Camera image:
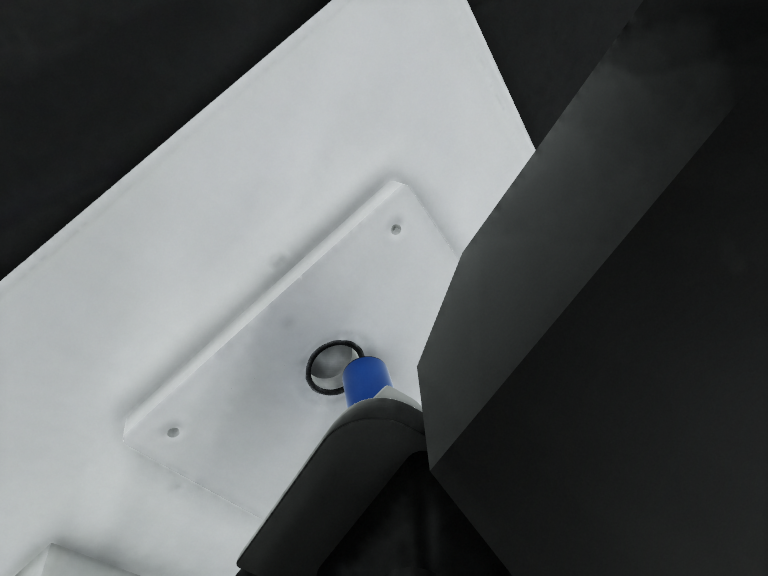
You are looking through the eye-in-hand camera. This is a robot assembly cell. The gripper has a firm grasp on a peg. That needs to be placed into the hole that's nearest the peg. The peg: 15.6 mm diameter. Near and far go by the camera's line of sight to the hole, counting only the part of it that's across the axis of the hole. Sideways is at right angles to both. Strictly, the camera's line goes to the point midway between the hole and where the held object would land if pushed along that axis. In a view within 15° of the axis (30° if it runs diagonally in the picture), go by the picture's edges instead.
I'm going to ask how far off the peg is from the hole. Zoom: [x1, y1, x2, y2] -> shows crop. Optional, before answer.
[280, 270, 450, 440]
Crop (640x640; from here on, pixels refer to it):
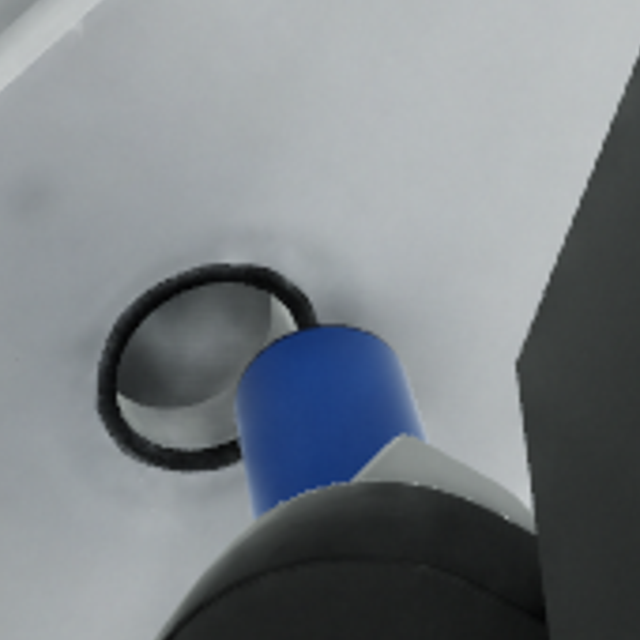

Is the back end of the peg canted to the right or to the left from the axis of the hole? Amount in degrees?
13 deg left

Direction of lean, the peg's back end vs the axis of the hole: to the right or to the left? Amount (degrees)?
13 deg left

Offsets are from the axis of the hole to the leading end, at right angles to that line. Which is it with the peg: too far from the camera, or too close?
Too far from the camera, 7.2 mm.

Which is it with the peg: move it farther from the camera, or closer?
Move it closer to the camera, 7.2 mm.

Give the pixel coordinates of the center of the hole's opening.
(211, 369)

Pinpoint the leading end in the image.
(320, 394)

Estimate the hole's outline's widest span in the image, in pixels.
197

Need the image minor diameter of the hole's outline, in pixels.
158

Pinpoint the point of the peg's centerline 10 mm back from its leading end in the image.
(338, 466)

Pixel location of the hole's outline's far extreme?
(254, 433)

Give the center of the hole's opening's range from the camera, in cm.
14.7 cm

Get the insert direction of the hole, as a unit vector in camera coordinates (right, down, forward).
[-0.40, -0.34, 0.85]

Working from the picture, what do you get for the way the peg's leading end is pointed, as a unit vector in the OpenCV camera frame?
[-0.19, -0.44, 0.88]

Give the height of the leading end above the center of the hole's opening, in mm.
2.4

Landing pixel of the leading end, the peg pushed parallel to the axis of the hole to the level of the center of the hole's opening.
(311, 380)
